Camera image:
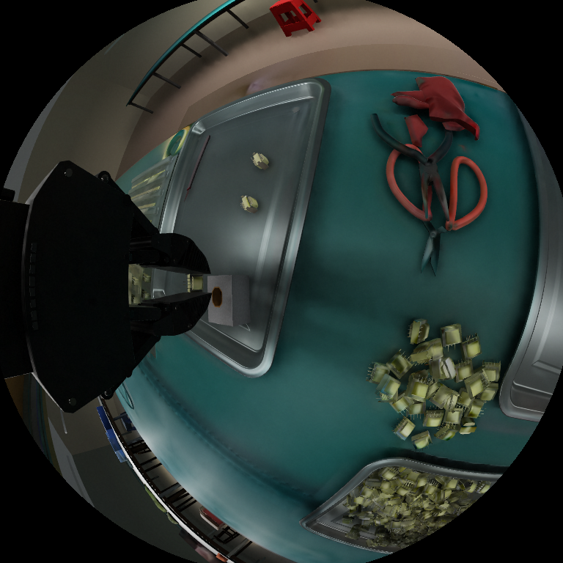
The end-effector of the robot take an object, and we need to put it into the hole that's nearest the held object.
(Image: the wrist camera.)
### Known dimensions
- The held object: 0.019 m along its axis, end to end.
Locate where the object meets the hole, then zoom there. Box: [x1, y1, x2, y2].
[150, 230, 250, 330]
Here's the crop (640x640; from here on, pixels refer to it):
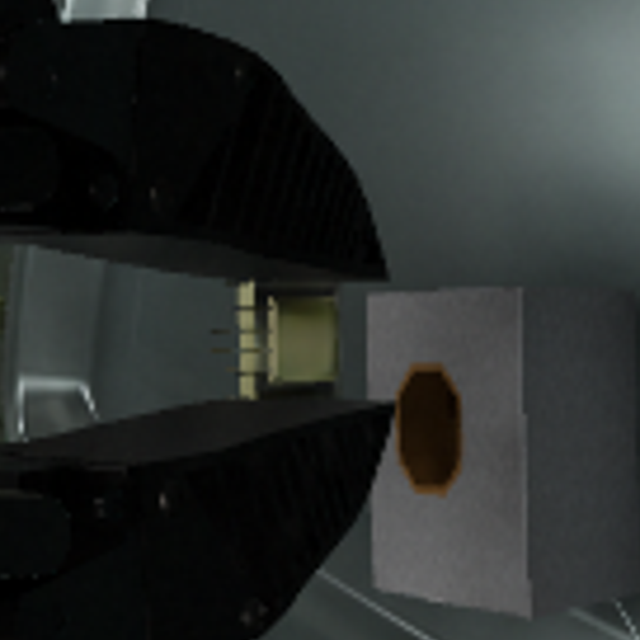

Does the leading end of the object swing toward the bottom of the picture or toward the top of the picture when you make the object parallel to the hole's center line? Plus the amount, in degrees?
0.0 degrees

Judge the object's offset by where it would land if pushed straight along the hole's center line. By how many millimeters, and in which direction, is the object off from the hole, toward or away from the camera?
5.0 mm toward the camera

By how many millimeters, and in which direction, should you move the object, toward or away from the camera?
5.0 mm away from the camera

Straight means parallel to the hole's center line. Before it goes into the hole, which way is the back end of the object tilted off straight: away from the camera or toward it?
The back end is tilted 12.2° away from the camera.

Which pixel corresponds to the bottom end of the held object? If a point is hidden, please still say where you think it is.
(333, 339)

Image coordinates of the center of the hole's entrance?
(428, 429)

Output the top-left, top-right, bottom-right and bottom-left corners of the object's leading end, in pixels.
(324, 282), (342, 280), (344, 398), (326, 396)

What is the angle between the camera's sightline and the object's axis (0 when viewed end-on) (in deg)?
65.4

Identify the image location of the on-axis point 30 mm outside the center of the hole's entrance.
(282, 439)

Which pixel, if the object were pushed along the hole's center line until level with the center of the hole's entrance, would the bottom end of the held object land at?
(444, 339)

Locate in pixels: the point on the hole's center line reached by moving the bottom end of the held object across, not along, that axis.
(319, 437)
